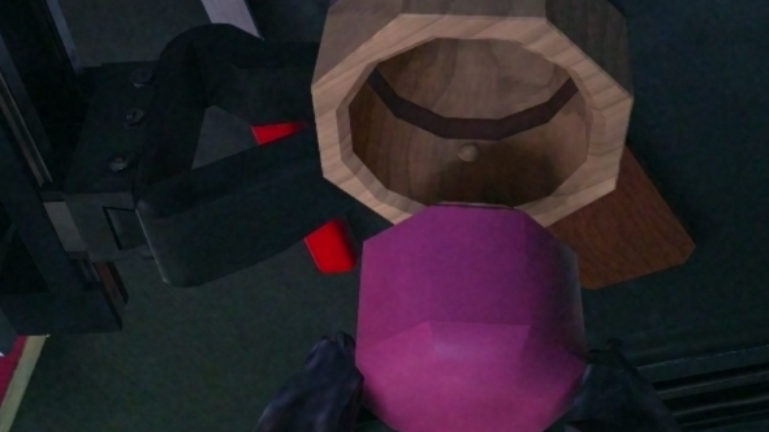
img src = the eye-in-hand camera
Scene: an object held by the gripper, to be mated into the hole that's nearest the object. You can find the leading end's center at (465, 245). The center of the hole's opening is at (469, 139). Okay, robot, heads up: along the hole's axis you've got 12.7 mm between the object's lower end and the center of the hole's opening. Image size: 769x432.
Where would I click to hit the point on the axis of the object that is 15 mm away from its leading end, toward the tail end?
(466, 342)
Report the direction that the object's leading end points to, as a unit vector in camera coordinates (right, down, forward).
[0.03, -0.78, 0.63]
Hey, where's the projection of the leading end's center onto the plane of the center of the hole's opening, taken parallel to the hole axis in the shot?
(469, 175)
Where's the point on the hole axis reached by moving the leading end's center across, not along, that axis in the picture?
(465, 209)
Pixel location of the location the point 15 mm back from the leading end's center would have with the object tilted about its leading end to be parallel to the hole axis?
(459, 340)
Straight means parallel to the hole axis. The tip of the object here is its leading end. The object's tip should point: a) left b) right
b
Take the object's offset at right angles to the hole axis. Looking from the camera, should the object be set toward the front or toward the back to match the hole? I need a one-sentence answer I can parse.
It should be set toward the front.
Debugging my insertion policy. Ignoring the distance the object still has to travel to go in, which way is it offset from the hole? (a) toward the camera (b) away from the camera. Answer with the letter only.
b
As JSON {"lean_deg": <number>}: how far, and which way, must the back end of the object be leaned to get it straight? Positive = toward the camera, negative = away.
{"lean_deg": 2}
